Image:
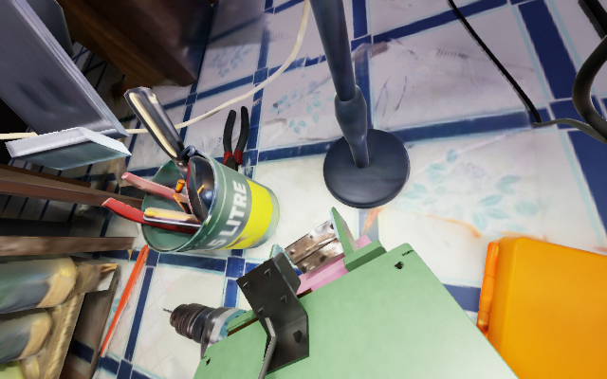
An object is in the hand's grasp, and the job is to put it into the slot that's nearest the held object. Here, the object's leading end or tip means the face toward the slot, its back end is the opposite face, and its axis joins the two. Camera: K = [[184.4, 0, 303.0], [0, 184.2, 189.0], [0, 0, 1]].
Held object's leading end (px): x=328, y=260
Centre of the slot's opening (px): x=331, y=263
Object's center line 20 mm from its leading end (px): x=318, y=246
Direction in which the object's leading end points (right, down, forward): [0.58, 0.81, 0.09]
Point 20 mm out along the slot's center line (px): x=321, y=250
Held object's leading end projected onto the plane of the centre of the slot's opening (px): x=333, y=266
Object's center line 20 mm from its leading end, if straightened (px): x=318, y=246
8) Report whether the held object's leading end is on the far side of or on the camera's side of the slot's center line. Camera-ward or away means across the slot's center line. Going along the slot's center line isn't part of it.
Camera's side
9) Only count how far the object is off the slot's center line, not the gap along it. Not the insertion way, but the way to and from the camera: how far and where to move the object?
7.7 mm farther from the camera
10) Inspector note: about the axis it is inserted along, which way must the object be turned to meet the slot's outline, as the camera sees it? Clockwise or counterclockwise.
counterclockwise
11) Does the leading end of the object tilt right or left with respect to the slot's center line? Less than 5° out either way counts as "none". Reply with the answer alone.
none
